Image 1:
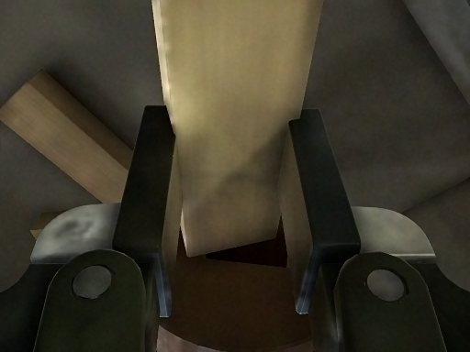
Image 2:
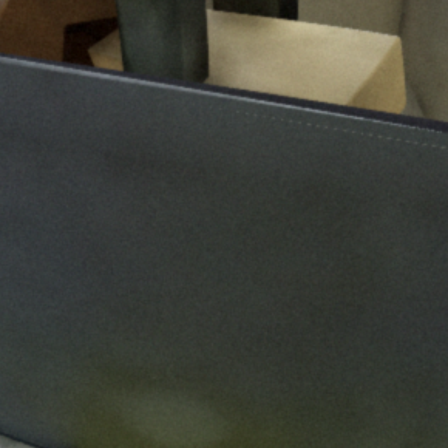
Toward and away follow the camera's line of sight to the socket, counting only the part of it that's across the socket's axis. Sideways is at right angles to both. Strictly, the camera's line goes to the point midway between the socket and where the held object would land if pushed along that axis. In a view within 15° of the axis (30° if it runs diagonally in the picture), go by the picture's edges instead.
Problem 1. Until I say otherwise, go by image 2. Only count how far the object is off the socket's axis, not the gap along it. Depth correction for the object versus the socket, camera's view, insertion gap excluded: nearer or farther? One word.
nearer

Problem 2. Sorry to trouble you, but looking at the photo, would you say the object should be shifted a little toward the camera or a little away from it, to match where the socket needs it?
toward

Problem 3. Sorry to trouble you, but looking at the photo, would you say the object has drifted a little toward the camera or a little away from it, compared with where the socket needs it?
away

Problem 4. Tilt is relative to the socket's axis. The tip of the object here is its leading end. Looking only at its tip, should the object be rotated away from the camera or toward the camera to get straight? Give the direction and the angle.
Toward the camera, 10°

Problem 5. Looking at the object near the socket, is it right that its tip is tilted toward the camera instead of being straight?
No

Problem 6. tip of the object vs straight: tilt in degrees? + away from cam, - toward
+10°

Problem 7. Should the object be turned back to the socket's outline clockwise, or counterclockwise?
clockwise

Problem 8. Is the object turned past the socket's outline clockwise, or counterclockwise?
counterclockwise

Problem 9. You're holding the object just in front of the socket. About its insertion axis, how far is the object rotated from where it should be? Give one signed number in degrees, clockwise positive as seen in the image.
-23°

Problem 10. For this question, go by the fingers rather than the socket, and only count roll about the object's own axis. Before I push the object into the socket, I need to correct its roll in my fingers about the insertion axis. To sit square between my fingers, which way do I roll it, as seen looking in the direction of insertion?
Clockwise

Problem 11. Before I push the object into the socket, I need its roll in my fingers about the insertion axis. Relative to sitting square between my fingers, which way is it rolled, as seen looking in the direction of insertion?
Counterclockwise

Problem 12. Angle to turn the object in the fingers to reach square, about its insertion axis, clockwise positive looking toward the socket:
+14°

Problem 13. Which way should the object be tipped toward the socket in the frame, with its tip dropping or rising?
rising

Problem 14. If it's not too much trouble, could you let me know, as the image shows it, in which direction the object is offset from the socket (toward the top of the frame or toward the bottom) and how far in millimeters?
Toward the top of the frame, 3 mm
